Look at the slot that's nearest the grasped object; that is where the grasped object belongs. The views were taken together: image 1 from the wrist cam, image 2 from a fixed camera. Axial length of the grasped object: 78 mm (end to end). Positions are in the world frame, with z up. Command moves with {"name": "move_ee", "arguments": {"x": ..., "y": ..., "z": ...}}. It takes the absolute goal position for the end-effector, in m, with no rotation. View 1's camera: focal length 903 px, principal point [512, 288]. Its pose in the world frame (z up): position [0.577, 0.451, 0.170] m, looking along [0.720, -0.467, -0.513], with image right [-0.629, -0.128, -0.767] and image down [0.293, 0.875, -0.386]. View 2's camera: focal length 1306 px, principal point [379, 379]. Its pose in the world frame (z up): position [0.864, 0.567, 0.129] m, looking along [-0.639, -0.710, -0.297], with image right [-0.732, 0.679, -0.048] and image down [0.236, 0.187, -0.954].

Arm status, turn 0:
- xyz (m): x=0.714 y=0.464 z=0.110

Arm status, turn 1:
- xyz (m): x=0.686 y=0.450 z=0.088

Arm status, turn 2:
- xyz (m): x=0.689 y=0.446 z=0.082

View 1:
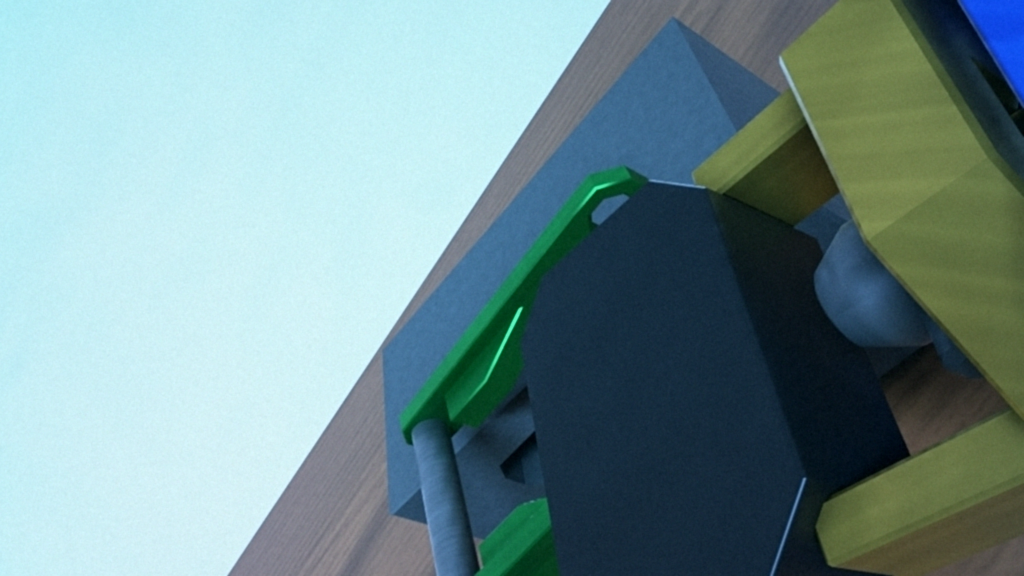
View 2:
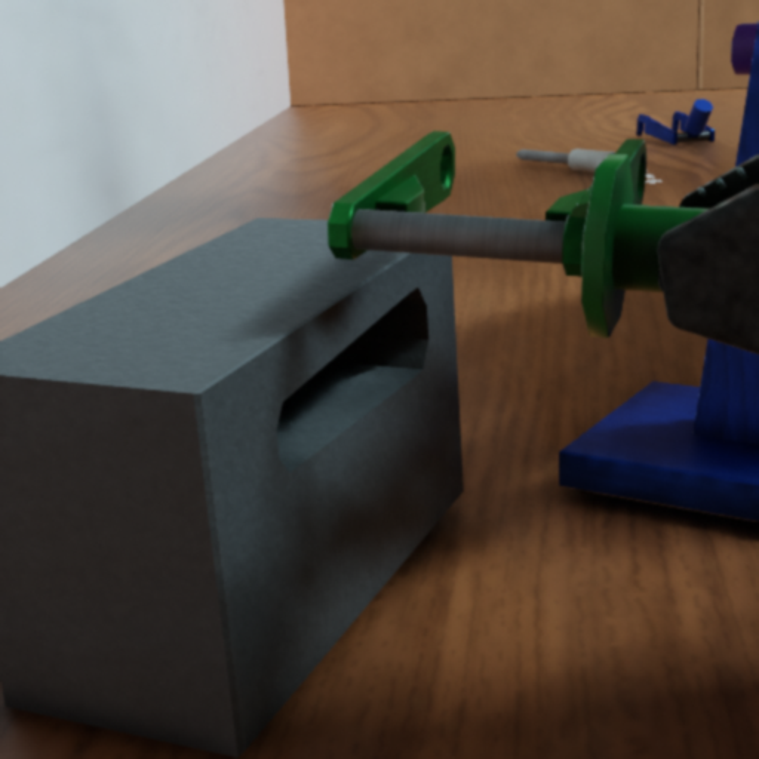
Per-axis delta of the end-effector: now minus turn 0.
x=-0.025 y=-0.018 z=-0.028

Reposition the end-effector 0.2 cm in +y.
{"name": "move_ee", "arguments": {"x": 0.689, "y": 0.448, "z": 0.082}}

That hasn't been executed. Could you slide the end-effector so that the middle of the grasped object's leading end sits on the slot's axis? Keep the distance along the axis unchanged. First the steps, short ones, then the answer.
Now at x=0.689 y=0.446 z=0.082
Move by x=0.007 y=0.003 z=-0.035
x: 0.689 + 0.007 = 0.696
y: 0.446 + 0.003 = 0.449
z: 0.082 - 0.035 = 0.047
=> {"name": "move_ee", "arguments": {"x": 0.696, "y": 0.449, "z": 0.047}}
